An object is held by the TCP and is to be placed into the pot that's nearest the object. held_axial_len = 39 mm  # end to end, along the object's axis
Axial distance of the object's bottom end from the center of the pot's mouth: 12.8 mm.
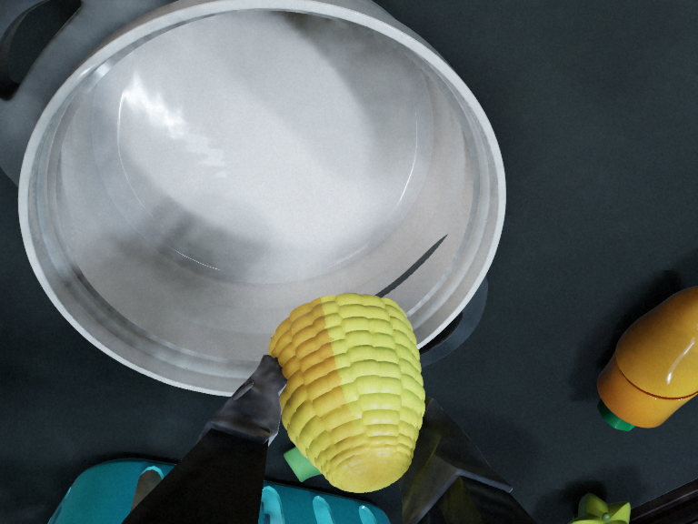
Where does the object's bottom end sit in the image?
[339, 338]
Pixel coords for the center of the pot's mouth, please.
[279, 248]
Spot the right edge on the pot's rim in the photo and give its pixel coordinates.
[497, 218]
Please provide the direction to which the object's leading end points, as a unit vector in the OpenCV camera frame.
[-0.19, -0.68, 0.71]
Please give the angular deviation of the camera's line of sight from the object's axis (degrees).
51.9°
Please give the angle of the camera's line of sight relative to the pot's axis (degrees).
37.1°
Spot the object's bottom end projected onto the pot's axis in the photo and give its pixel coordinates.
[281, 282]
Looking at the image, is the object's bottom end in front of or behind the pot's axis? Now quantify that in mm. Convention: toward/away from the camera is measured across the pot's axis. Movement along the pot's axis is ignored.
behind, 21.5 mm
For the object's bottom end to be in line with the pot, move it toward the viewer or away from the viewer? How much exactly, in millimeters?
toward, 21.5 mm
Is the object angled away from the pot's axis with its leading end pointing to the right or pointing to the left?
left
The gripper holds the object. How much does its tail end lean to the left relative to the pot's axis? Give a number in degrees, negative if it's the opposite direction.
-2.1
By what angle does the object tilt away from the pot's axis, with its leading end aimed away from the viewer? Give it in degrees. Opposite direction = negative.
-4.9
